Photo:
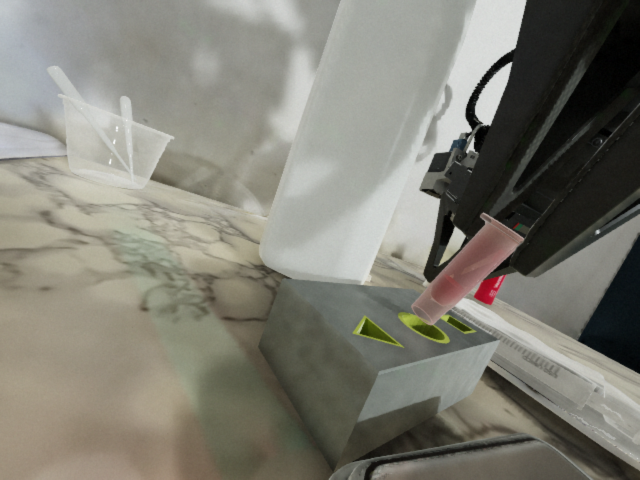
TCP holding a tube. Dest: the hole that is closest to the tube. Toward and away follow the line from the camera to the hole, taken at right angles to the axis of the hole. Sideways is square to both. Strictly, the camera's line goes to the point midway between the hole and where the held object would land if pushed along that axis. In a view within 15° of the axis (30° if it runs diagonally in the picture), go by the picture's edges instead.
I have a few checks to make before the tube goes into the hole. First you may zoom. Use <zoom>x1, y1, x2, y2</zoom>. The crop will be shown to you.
<zoom>350, 200, 530, 380</zoom>
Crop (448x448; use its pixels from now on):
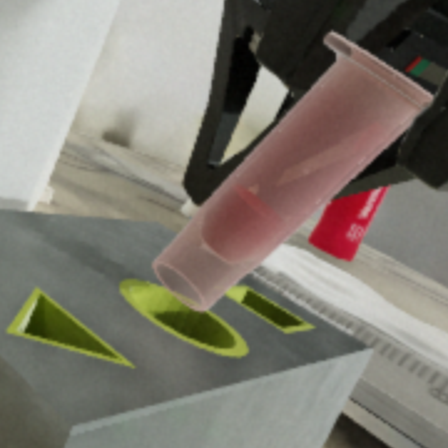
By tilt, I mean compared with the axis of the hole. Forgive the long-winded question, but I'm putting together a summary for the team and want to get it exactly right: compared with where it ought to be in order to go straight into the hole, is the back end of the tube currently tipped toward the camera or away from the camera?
Toward
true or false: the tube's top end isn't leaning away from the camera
true
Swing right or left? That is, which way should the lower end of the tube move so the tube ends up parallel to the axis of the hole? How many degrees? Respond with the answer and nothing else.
Right, 17 degrees
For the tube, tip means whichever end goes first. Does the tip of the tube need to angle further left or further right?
Further right
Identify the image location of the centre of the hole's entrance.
(181, 315)
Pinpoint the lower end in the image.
(179, 285)
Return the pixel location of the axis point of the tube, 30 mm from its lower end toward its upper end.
(372, 92)
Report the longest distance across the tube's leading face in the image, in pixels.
72 px
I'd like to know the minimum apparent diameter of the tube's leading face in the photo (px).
21 px
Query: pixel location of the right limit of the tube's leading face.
(206, 309)
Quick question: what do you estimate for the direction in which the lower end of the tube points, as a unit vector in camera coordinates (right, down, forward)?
[-0.53, 0.77, 0.35]
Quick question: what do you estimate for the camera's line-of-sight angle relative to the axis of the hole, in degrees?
73 degrees
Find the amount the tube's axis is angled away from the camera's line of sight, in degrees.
71 degrees
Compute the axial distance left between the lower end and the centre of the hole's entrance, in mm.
2.8 mm
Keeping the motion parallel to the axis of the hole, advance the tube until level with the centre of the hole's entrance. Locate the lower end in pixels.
(169, 305)
